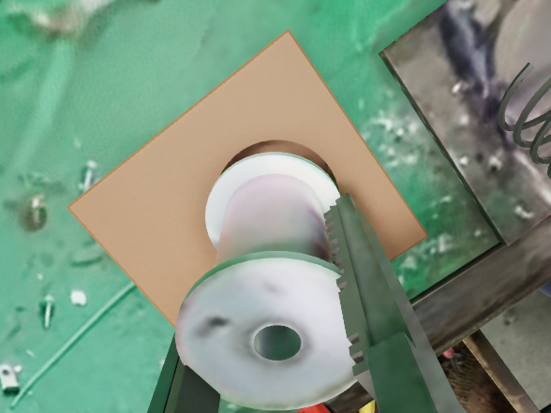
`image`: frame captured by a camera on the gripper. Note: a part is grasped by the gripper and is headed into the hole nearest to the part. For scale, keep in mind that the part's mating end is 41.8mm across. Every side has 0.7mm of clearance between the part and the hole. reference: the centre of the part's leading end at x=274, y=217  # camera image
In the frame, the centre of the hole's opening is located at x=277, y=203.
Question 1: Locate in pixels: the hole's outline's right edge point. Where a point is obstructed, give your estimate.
x=340, y=203

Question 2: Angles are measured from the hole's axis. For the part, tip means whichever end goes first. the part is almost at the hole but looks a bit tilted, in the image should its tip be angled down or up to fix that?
its tip should be angled down.

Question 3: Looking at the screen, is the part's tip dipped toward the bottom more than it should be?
No

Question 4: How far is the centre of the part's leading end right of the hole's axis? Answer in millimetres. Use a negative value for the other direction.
-0.6

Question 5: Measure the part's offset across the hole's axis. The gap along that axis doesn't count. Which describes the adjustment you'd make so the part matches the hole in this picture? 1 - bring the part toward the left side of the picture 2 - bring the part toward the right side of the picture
2

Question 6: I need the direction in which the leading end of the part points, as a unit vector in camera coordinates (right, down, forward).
[-0.01, -0.49, 0.87]

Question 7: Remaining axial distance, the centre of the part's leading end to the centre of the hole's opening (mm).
Unclear from nearly end-on: probably 11 to 28 mm. A side view would help.

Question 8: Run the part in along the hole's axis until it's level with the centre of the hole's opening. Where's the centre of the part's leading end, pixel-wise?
x=275, y=204

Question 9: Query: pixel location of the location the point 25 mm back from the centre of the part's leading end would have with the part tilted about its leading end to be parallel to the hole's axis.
x=273, y=241

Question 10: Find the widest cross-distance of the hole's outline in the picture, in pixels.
126

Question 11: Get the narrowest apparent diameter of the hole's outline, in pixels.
122

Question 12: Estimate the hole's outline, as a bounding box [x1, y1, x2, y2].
[214, 139, 339, 262]
